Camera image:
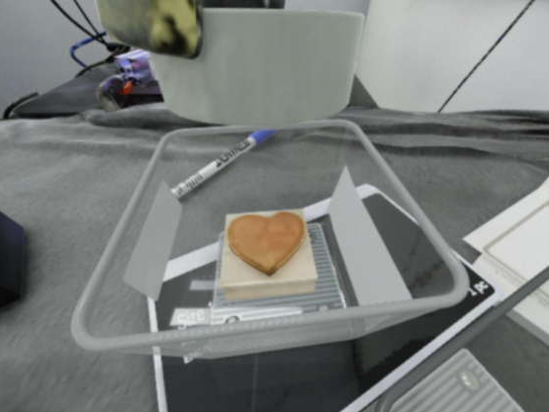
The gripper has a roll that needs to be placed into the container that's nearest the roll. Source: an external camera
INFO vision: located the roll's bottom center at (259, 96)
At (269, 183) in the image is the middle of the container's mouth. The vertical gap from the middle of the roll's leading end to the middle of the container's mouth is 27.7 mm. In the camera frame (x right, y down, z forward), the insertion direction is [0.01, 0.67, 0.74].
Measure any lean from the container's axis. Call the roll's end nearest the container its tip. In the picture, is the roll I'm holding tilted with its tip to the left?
Yes
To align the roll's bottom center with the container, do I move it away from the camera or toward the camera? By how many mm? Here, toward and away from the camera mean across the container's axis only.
toward, 9 mm
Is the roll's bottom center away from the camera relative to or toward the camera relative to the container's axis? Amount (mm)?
away, 9 mm
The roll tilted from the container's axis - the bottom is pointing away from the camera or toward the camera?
toward
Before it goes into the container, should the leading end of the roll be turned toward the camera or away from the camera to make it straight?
away
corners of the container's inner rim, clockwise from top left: (168, 130), (350, 119), (476, 291), (64, 344)
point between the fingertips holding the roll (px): (200, 47)
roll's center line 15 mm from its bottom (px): (256, 33)
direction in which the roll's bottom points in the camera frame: [-0.01, 0.76, 0.65]
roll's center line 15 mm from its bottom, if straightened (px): (254, 34)
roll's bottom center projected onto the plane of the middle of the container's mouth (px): (265, 169)
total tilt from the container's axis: 7°
